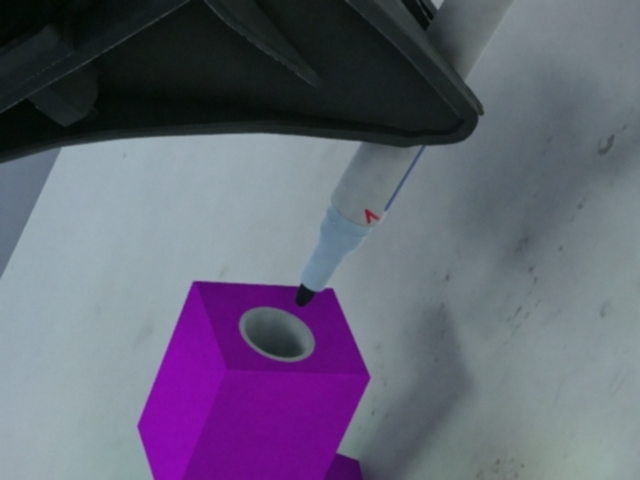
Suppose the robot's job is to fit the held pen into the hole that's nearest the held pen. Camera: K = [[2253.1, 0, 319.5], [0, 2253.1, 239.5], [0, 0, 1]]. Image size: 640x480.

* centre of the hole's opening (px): (277, 334)
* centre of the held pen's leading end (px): (298, 305)
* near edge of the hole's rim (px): (268, 353)
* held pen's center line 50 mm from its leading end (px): (392, 146)
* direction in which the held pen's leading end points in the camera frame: [-0.42, 0.72, 0.55]
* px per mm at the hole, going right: 4.2
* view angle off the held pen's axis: 55 degrees
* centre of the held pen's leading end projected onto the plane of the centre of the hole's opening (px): (286, 334)
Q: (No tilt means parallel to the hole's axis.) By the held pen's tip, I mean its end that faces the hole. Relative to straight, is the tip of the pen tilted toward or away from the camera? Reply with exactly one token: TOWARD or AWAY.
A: TOWARD
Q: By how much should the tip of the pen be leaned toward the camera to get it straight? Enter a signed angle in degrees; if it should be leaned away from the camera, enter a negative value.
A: -2°
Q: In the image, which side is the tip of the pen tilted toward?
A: Left
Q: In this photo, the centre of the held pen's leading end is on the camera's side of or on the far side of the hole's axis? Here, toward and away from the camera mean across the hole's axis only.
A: far side
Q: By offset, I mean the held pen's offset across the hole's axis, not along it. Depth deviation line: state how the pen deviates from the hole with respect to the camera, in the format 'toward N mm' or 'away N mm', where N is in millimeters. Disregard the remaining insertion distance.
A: away 1.4 mm
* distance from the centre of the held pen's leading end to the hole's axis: 2.4 mm
